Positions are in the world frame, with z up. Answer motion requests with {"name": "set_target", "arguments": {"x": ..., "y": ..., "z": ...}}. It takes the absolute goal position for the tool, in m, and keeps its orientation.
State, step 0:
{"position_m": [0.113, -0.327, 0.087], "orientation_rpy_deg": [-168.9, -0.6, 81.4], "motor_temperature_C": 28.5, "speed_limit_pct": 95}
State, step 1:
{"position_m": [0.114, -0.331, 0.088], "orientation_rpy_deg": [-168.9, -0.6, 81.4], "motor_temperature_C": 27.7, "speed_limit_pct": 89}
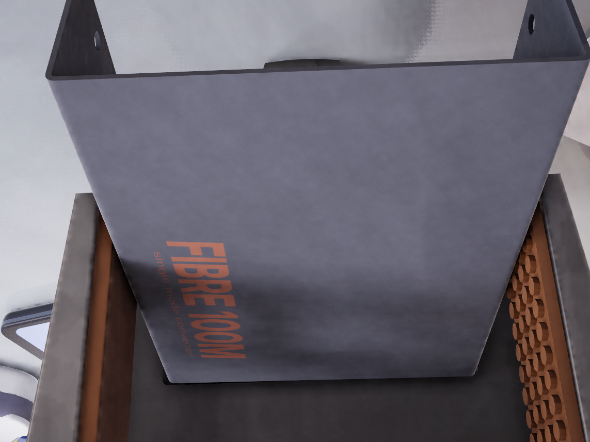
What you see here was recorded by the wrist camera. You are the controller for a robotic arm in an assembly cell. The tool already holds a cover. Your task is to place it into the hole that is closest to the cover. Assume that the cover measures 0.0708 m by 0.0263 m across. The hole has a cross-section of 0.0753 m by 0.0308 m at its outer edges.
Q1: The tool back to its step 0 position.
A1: {"name": "set_target", "arguments": {"x": 0.113, "y": -0.327, "z": 0.087}}

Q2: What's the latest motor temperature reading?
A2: 27.7 C
